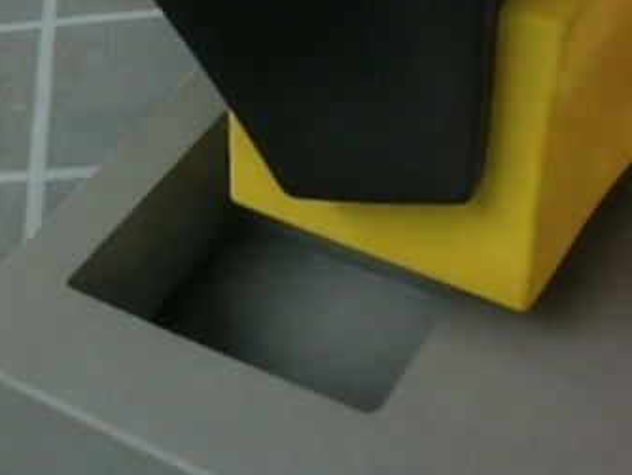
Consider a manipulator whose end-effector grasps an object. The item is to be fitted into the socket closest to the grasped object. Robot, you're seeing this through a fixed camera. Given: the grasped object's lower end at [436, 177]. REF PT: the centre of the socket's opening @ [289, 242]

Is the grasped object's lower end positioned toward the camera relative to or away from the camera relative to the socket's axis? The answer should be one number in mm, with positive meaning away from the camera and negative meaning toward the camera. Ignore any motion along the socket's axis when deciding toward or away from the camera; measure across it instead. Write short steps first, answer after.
Bottom at [436, 177], socket at [289, 242]
Gap along the axis ≈ 4.3 mm
Pushed straight in, it lands at [434, 205]
Its miss has a component of 41.7 px away from the camera
Scale that way ≈ 5.55 px/mm
Offset = 41.7 / 5.55 = 7.5 mm
Answer: 7.5
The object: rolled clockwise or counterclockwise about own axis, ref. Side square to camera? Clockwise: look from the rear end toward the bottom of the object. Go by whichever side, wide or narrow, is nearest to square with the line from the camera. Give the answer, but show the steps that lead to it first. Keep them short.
Across its bottom, its midline runs from [302, 133] to [591, 229]
Square to the camera, that would run from [283, 163] to [604, 193]
So it's rolled about 22° clockwise
Answer: Clockwise
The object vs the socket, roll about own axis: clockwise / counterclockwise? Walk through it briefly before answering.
Across its bottom, its midline runs from [302, 133] to [591, 229]
Matched to the socket, that would run from [299, 136] to [594, 224]
So it's rolled about 3° clockwise
Answer: Clockwise
